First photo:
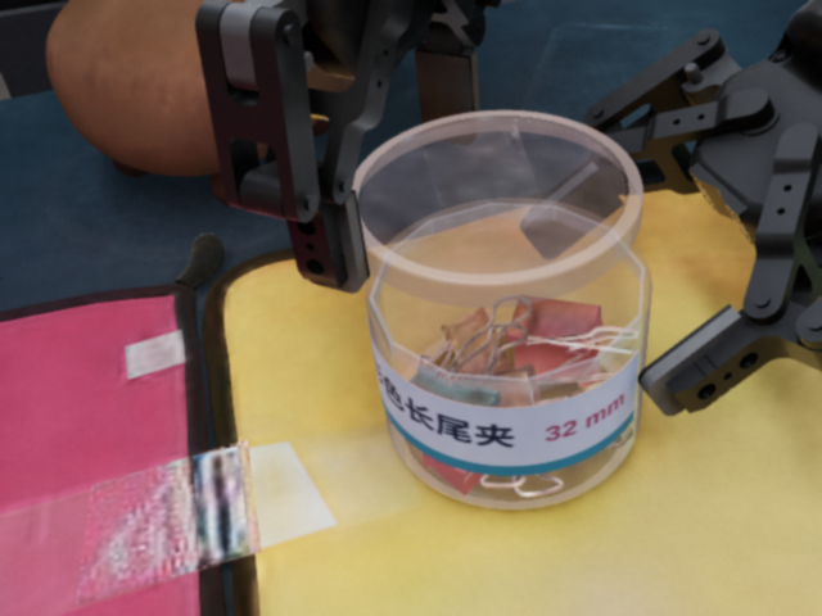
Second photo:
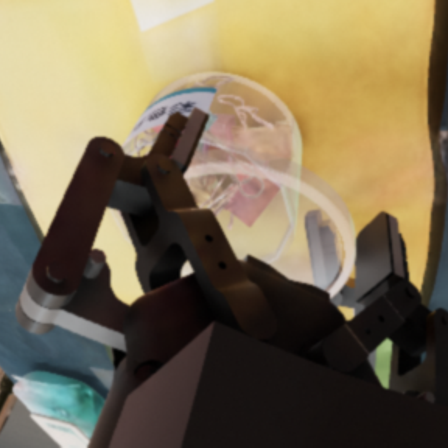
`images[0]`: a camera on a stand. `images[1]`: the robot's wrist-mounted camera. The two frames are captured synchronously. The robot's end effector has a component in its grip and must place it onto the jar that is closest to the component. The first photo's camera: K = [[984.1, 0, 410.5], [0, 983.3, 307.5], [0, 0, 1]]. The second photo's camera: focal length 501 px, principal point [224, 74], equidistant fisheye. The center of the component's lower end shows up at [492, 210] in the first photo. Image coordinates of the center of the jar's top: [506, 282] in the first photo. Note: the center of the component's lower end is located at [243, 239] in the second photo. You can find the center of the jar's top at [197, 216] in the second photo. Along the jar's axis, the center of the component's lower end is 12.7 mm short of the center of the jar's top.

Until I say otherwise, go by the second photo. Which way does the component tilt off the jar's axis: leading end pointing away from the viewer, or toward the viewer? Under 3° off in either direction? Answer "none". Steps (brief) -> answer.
Leading end at [243, 239]
10 mm back along its center line: [239, 255]
If it were straight, that would be at [239, 255]
The difference has a component of 0.1 px away from the viewer
At about 1.54 px/mm, that's 0.1 / 1.54 = 0.1 mm
Its rear end leans asin(0.1 / 10) = 1° that way, so its leading end points toward the viewer
Answer: none
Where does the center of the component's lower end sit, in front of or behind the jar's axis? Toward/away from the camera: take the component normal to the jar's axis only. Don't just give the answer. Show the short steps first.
The second photo: leading end at [243, 239], jar at [197, 216]
The first photo: leading end at [492, 210], jar at [506, 282]
Let g be the gap along the axis, d the offset away from the second photo's camera, and s the offset to the right in the second photo
s ≈ 23.2 mm
In the second photo it looks 3.4 mm out along the axis: 0.7 g + 0.71 d - 0.05 s = 3.4
In the first photo it looks -3.6 mm across the axis (right is positive): 0.99 d + 0.11 s = -3.6
Solving: g = 12.8 mm, d = -6.2 mm
Answer: In front
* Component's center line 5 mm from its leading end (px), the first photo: [492, 198]
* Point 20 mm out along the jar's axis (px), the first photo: [504, 235]
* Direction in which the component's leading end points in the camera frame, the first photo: [0.09, 0.74, 0.67]
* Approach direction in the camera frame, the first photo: [0.10, 0.74, 0.66]
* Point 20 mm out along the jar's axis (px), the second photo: [187, 246]
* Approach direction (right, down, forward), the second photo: [0.18, -0.44, 0.88]
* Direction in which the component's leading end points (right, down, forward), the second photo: [0.18, -0.44, 0.88]
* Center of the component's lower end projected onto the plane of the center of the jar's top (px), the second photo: [247, 220]
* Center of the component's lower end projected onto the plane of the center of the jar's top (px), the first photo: [494, 239]
